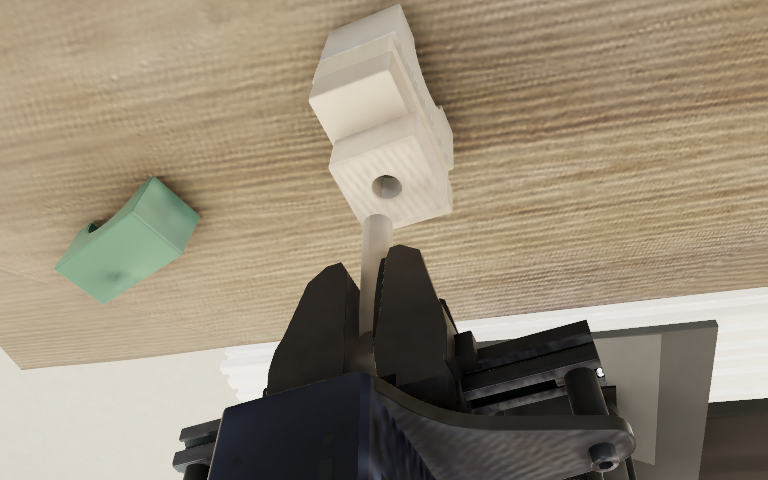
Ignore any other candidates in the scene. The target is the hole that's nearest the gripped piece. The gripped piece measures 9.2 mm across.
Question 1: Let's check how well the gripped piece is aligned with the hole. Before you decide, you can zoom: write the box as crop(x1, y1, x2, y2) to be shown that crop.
crop(320, 150, 490, 320)
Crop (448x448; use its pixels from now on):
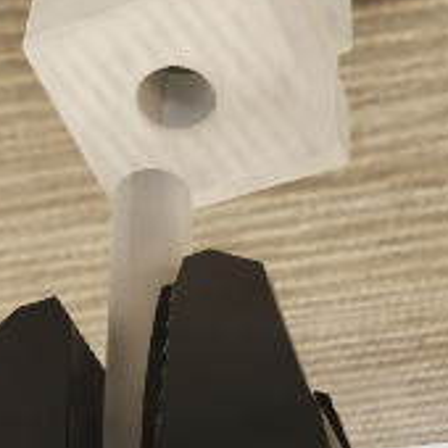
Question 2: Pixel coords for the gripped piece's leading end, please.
[151, 197]
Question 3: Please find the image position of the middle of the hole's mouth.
[175, 101]
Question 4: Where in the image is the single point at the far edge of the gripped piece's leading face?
[148, 228]
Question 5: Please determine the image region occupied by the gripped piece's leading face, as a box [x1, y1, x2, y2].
[112, 166, 191, 228]
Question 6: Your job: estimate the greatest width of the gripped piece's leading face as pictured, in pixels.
79 px
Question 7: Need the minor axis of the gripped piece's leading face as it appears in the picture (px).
61 px
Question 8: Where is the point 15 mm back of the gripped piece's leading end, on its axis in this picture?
[150, 282]
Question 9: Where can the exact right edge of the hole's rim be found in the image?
[214, 105]
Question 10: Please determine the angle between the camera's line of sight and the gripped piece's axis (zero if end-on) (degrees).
38.2°
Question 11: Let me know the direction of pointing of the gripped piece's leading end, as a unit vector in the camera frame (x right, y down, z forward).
[0.00, -0.64, 0.77]
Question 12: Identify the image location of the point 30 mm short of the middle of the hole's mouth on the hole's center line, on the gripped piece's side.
[157, 260]
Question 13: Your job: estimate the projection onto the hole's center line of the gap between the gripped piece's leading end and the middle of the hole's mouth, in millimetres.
15.4 mm
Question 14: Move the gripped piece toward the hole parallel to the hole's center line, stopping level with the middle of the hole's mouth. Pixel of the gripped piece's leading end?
[161, 120]
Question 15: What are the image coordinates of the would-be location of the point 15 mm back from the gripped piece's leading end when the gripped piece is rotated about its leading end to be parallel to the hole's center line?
[141, 282]
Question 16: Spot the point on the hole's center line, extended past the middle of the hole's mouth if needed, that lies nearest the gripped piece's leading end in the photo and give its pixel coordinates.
[167, 177]
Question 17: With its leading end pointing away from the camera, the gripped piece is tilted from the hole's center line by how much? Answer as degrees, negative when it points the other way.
0.7
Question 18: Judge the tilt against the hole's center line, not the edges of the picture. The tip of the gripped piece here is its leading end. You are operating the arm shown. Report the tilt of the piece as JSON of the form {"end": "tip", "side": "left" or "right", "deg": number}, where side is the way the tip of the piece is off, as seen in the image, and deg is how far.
{"end": "tip", "side": "left", "deg": 3.9}
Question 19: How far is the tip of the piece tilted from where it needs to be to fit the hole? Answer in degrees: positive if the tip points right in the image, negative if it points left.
-3.9°
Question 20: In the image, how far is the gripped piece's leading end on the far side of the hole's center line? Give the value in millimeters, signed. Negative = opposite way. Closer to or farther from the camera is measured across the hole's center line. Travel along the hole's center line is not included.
3.2
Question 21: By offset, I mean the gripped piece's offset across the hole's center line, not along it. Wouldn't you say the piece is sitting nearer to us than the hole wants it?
No
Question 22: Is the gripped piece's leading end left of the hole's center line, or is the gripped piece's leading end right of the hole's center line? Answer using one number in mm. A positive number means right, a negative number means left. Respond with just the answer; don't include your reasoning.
-1.5
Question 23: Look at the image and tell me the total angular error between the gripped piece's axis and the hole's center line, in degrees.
3.9°
